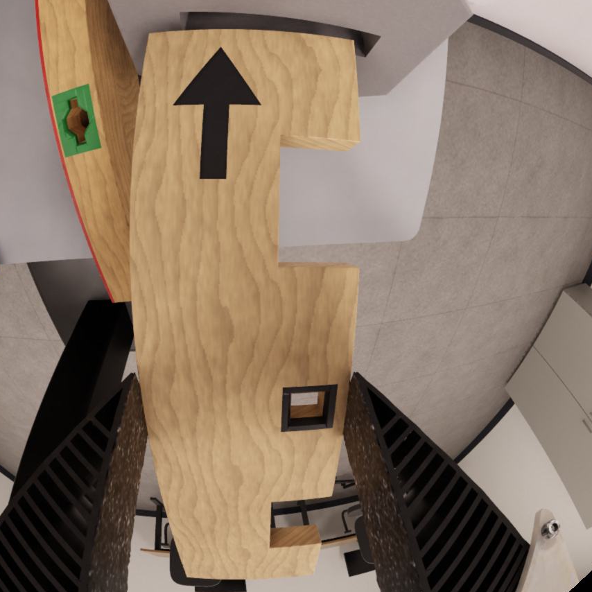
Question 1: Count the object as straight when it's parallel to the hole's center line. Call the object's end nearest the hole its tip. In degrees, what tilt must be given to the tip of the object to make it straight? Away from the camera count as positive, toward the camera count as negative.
+5°
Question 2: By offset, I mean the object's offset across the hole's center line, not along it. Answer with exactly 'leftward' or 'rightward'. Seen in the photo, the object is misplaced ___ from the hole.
leftward
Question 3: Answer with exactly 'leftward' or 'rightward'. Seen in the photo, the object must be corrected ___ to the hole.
rightward
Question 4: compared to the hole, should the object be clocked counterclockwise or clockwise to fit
clockwise
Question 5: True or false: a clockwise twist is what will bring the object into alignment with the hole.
True
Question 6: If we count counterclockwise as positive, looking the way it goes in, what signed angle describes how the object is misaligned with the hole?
3°
